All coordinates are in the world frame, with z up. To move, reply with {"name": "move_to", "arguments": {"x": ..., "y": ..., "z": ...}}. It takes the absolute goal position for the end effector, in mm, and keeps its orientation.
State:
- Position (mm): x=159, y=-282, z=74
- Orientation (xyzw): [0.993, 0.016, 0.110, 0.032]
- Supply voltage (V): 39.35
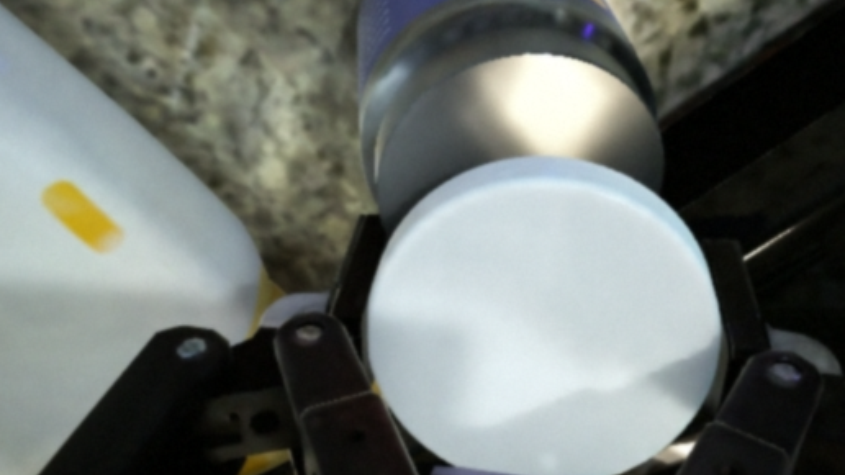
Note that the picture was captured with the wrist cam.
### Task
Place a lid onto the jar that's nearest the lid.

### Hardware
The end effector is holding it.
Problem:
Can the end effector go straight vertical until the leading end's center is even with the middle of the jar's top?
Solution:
{"name": "move_to", "arguments": {"x": 159, "y": -282, "z": 56}}
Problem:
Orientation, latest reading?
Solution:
[0.993, 0.016, 0.110, 0.032]
